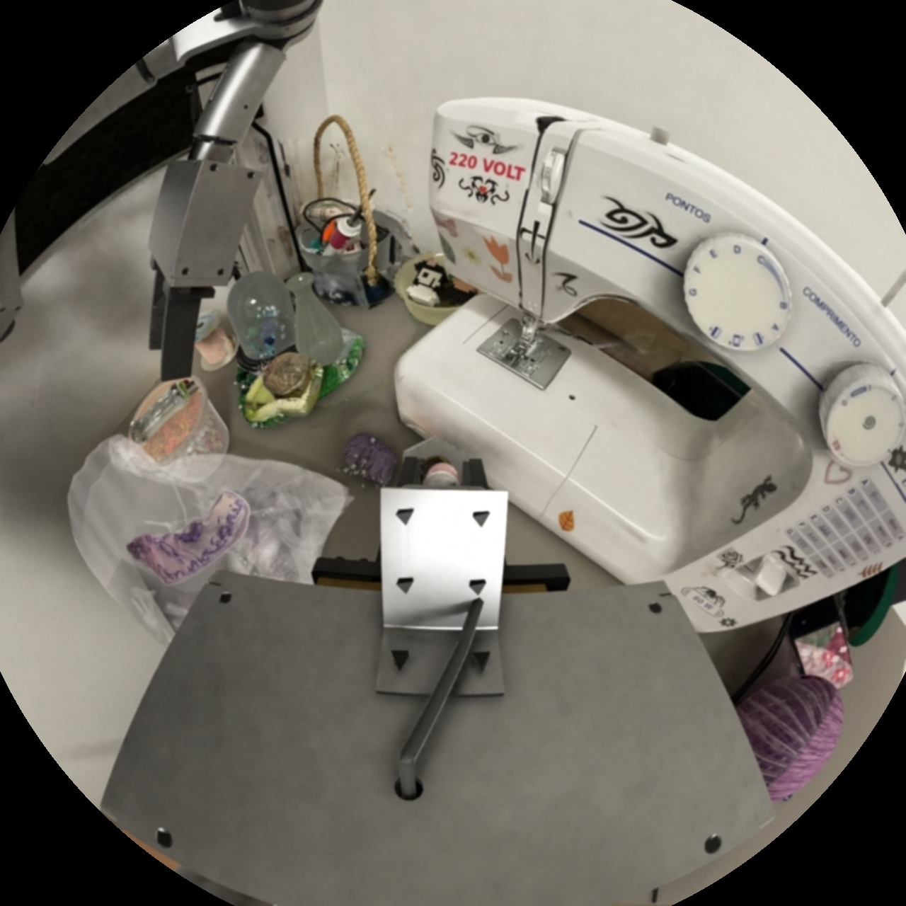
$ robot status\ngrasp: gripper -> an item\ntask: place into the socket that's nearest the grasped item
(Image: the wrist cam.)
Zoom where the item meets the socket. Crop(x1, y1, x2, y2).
crop(390, 420, 490, 520)
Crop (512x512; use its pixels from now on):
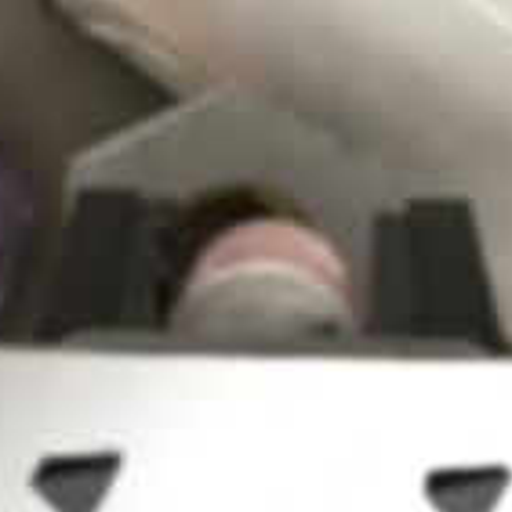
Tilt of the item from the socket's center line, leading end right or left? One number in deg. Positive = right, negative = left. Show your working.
Leading end at (266, 303)
20 mm back along its center line: (266, 323)
If it were straight, that would be at (291, 322)
The difference has a component of 25.0 px left
At about 8.65 px/mm, that's 25.0 / 8.65 = 2.9 mm
Its rear end leans asin(2.9 / 20) = 8° that way, so its leading end points right
Final answer: +8
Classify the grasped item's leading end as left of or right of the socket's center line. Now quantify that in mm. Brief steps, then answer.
Leading end at (266, 303), socket at (236, 272)
Gap along the axis ≈ 28.7 mm
Pushed straight in, it lands at (237, 282)
Its miss has a component of 0.6 px right
Scale that way ≈ 7.02 px/mm
Offset = 0.6 / 7.02 = 0.1 mm
Final answer: Right, 0.1 mm
